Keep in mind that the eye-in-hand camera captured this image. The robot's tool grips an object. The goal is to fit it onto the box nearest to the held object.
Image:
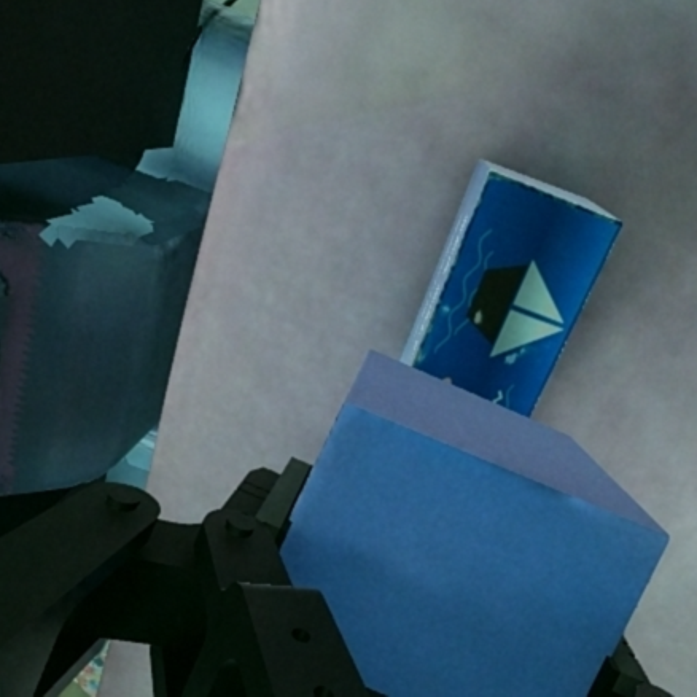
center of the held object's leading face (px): (424, 490)
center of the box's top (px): (434, 474)
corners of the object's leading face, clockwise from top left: (371, 342), (573, 438), (474, 633), (276, 543)
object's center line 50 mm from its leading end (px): (430, 574)
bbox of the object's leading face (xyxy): [276, 342, 573, 633]
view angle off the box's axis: 34°
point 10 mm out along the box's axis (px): (433, 491)
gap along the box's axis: 24.4 mm
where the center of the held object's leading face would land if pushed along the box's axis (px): (428, 449)
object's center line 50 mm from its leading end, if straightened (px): (411, 619)
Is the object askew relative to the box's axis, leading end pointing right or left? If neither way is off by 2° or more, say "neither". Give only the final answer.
left
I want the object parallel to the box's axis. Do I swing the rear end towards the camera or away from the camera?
away
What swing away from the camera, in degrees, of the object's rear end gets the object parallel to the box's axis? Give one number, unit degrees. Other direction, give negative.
14
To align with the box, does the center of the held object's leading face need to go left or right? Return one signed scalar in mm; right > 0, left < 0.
2.8
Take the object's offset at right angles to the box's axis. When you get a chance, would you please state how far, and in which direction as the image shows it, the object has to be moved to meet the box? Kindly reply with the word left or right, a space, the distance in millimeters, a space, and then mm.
right 2.8 mm
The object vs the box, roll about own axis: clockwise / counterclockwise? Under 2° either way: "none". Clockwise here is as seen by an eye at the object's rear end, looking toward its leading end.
clockwise
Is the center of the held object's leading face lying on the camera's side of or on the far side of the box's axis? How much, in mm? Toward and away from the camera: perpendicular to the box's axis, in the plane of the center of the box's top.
camera's side, 10.2 mm
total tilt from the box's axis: 15°
